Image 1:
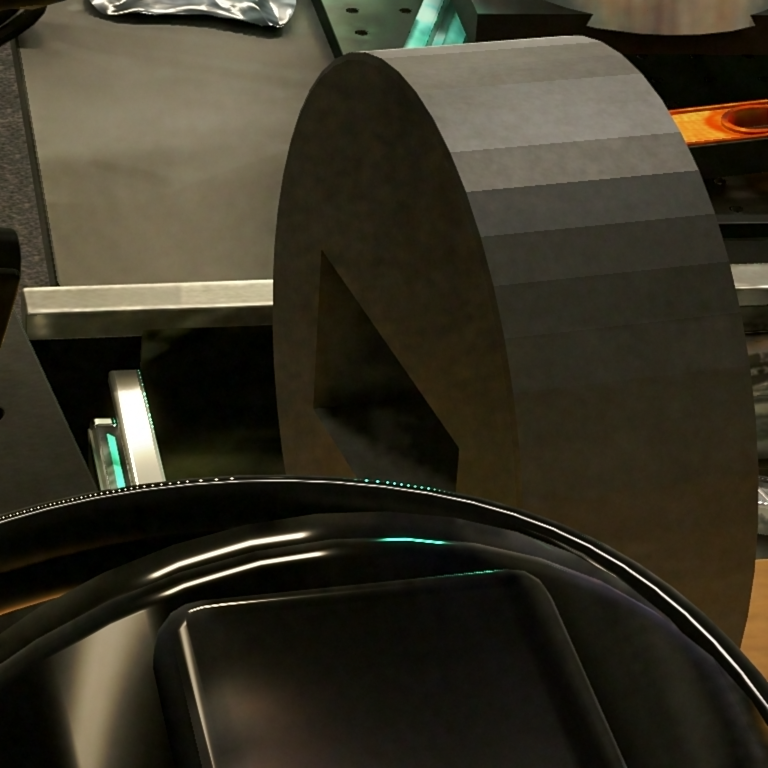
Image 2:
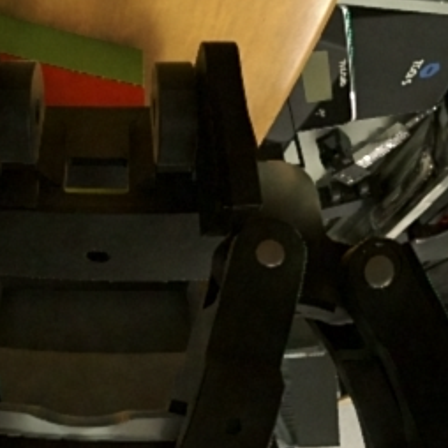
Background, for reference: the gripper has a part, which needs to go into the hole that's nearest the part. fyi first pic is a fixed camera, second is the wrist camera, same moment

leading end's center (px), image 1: (72, 475)
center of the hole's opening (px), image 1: (380, 425)
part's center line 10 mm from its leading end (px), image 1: (19, 489)
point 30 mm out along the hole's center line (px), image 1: (226, 443)
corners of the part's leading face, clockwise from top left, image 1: (10, 299), (113, 505), (139, 668), (38, 450)
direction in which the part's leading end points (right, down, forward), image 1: [0.94, -0.25, 0.24]
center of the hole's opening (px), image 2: (91, 307)
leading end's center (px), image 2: (99, 229)
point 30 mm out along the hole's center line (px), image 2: (89, 279)
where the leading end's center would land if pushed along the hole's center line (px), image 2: (101, 295)
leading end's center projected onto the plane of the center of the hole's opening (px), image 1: (373, 438)

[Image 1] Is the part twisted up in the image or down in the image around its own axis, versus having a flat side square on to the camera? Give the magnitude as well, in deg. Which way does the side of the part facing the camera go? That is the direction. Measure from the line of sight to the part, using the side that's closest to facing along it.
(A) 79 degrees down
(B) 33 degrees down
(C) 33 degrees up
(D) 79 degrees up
B

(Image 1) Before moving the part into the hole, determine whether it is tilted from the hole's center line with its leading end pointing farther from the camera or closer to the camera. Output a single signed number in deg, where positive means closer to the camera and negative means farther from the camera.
4

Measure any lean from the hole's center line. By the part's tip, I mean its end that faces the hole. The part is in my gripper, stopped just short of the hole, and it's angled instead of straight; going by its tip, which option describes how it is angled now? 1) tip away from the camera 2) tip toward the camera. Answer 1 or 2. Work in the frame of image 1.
2

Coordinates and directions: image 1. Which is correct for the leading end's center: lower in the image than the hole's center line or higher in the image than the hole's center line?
lower

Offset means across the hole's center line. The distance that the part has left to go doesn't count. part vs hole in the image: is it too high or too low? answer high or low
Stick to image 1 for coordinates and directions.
low

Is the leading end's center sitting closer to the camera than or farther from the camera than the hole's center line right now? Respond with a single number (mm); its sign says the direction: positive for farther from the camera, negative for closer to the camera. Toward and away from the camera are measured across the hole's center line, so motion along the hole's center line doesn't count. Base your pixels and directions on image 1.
5

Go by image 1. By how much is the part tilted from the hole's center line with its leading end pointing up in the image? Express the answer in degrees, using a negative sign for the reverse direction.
8

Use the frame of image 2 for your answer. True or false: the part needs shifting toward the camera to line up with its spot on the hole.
True

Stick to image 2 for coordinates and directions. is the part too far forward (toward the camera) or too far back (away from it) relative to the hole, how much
too far back, 5 mm
